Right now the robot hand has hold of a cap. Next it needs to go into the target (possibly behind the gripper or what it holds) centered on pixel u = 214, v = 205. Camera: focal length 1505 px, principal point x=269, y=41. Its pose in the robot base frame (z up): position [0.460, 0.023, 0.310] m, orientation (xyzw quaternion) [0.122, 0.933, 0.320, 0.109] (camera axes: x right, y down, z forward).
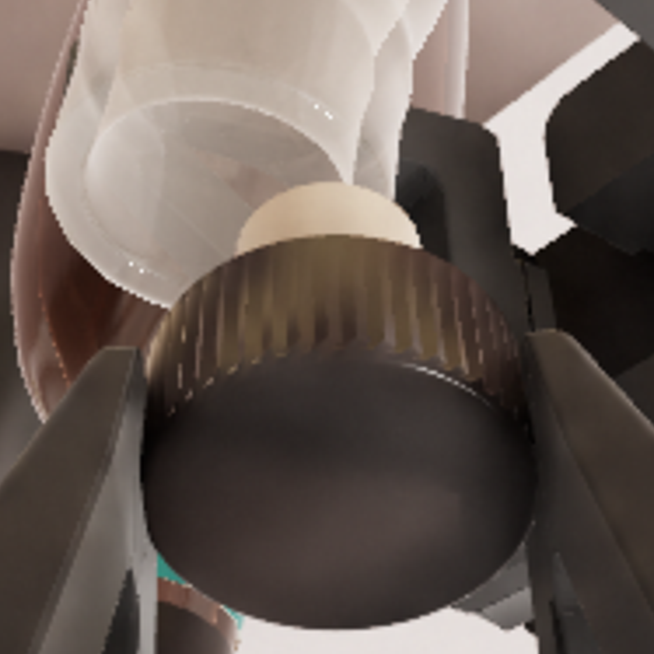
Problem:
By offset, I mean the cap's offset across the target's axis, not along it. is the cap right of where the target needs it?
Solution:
yes

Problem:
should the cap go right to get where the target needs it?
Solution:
no

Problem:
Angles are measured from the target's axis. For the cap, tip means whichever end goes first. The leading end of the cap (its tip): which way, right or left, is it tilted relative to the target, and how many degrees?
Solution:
Left, 6°

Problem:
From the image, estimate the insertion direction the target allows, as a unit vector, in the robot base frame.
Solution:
[0.00, 0.00, -1.00]

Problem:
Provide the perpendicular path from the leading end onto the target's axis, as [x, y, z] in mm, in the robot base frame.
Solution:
[9.1, -4.2, 0.0]

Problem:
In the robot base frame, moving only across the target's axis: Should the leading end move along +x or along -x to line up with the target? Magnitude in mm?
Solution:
+x, 9.1 mm

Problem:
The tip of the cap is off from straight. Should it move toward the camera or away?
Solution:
toward

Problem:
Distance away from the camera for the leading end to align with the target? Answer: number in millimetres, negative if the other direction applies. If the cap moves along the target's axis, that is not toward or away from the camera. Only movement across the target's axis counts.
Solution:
-0.1

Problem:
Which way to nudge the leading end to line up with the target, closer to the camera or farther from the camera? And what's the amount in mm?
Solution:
closer, 0.1 mm

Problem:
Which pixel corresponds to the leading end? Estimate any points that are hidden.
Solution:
x=327, y=249

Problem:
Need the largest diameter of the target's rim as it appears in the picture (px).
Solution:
269 px

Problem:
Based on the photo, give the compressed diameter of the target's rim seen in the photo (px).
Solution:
188 px

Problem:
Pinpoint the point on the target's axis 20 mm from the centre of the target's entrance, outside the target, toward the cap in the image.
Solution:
x=174, y=393

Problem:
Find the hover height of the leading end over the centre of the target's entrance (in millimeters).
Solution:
2.7 mm

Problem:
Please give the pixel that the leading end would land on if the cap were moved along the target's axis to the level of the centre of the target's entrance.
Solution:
x=330, y=226
